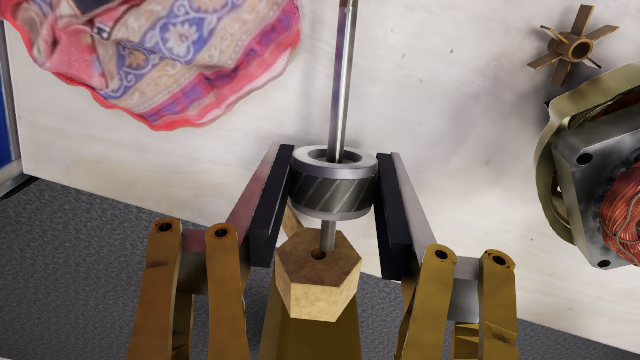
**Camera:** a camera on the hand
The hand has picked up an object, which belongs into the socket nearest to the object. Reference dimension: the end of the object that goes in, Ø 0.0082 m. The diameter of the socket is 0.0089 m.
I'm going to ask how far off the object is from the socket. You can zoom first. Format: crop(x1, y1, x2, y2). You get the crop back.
crop(270, 200, 370, 300)
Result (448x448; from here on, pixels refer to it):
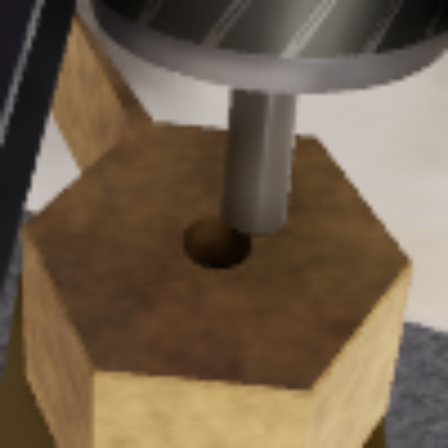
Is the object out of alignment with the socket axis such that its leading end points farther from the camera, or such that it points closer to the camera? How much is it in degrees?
14° closer
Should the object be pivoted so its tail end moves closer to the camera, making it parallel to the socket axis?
Yes
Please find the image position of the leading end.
(252, 220)
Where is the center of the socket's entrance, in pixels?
(217, 242)
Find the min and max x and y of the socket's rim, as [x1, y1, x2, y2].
[181, 216, 252, 269]
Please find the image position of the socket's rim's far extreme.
(219, 216)
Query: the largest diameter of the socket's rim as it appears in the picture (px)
71
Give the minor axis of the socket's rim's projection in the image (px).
53
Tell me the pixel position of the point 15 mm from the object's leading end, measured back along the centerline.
(262, 113)
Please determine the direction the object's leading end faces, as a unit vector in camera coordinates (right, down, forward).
[-0.07, 0.94, 0.34]
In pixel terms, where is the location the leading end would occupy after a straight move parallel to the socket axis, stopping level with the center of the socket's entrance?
(250, 241)
